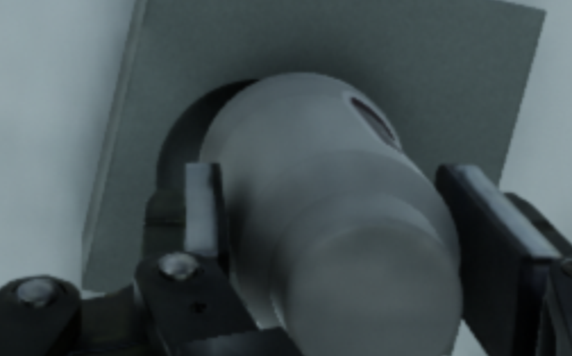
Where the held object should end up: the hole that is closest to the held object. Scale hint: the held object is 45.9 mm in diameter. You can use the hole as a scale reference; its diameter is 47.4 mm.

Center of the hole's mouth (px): [255, 177]
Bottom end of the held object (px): [297, 170]
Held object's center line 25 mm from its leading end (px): [315, 205]
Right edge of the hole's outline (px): [354, 175]
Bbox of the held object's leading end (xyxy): [198, 71, 396, 266]
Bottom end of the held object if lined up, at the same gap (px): [259, 185]
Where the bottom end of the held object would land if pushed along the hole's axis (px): [291, 163]
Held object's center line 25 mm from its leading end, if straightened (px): [328, 208]
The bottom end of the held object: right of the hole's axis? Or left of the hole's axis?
Right
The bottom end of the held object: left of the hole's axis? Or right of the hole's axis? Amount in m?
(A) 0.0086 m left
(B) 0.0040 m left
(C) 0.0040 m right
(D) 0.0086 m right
D
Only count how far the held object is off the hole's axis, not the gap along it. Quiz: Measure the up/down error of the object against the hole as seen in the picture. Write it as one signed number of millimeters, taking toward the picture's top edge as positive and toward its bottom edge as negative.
+3.4 mm
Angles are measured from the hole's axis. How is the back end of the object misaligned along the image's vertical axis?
Tilted up
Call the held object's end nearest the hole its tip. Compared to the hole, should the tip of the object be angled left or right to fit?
Left.
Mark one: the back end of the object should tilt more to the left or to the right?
right
